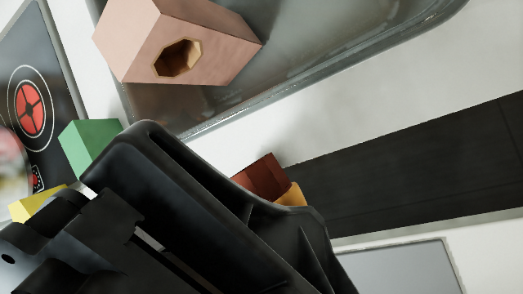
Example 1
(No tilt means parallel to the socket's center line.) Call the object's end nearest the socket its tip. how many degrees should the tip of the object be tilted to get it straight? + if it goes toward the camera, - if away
-8°

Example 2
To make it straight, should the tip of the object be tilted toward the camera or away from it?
The tip should be tilted 8° away from the camera.

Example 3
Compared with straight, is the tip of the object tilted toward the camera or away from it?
The tip is tilted 8° toward the camera.

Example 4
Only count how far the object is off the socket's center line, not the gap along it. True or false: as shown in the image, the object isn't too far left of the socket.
False
